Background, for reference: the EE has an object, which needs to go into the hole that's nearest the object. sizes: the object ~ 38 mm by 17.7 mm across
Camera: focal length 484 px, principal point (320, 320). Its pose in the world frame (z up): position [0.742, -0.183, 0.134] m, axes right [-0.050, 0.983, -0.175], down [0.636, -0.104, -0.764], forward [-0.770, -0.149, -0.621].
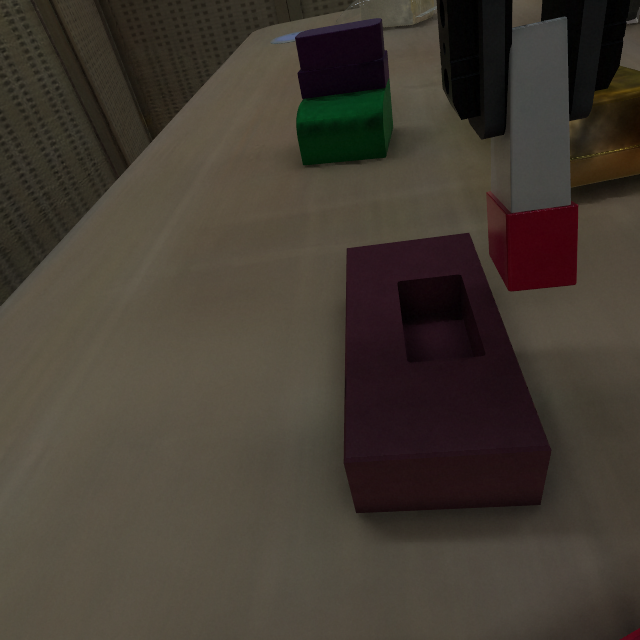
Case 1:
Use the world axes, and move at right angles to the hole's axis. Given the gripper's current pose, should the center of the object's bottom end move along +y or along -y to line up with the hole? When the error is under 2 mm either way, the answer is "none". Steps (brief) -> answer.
Move right ≈ -27.5 mm, along [0.22, 0.98, 0.00]
Move to the far side ≈ -4.9 mm, along [-0.98, 0.22, 0.00]
y: -27.5 × 0.98 + -4.9 × 0.22 = -28.0 mm
Final answer: -y
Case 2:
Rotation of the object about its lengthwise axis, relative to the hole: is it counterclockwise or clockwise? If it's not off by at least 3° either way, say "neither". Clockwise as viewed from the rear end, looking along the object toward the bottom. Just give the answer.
Clockwise
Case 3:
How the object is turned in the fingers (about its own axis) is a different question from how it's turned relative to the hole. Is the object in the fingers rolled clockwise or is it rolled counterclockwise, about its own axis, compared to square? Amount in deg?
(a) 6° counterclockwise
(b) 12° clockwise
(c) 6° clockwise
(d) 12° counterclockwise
c
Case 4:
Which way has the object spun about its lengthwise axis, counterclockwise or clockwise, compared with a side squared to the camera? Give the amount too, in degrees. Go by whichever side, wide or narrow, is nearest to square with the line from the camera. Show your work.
Across its bottom, its midline runs from (497, 271) to (558, 264)
Square to the camera, that would run from (497, 269) to (559, 266)
So it's rolled about 11° counterclockwise
Final answer: 11° counterclockwise
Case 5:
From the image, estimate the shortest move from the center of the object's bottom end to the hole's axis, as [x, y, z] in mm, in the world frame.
[-1.2, -27.9, 0.0]
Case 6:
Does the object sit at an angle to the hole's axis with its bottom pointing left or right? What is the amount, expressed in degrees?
5° right
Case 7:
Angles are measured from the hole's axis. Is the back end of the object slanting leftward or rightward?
It slants leftward.
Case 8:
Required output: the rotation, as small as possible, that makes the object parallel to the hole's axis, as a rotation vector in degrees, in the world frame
[-1, 17, 0]
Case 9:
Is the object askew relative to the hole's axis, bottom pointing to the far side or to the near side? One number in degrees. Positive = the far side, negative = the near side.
-16
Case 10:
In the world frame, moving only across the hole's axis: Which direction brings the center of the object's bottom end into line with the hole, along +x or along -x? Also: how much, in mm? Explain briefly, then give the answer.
Move right ≈ -27.5 mm, along [0.22, 0.98, 0.00]
Move to the far side ≈ -4.9 mm, along [-0.98, 0.22, 0.00]
x: -27.5 × 0.22 + -4.9 × -0.98 = -1.2 mm
Final answer: 1.2 mm -x
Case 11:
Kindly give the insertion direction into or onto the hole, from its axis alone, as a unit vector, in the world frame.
[0.00, 0.00, -1.00]
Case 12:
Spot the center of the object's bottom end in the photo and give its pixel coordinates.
(527, 268)
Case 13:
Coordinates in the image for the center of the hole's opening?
(436, 314)
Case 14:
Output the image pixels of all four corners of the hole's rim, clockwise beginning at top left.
(397, 281), (460, 274), (486, 355), (407, 362)
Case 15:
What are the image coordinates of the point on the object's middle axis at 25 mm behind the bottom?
(526, 186)
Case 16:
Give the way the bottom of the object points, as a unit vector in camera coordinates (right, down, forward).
[0.17, 0.91, 0.37]
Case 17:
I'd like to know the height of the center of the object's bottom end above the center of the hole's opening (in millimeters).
15.8
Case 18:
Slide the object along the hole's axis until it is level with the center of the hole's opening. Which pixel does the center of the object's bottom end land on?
(523, 307)
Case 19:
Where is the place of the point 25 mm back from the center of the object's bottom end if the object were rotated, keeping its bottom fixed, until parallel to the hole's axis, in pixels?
(535, 193)
